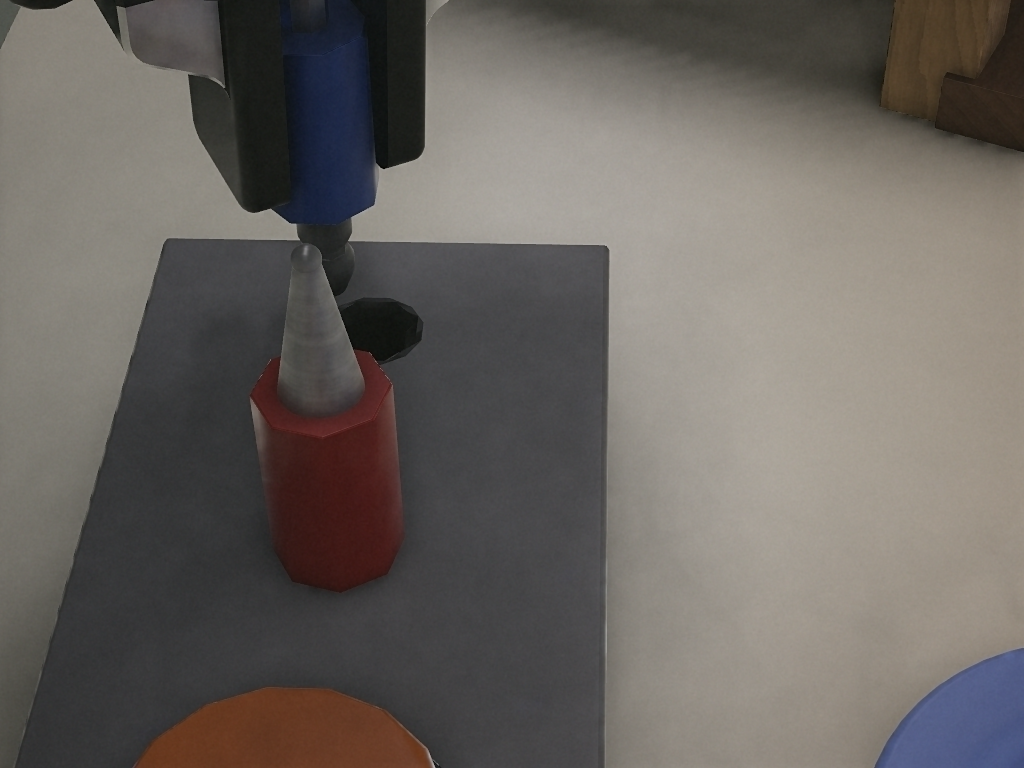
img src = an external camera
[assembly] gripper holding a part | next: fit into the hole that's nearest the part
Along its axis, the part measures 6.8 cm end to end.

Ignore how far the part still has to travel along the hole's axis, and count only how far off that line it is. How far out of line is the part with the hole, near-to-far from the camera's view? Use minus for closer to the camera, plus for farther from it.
+7 mm
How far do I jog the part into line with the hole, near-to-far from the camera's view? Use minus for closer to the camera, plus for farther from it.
-7 mm
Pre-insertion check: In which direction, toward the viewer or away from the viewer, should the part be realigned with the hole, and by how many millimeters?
Toward the viewer, 7 mm
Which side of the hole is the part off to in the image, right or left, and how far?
Left, 6 mm
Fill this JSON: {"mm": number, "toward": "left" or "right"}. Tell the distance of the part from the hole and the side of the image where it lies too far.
{"mm": 6, "toward": "left"}
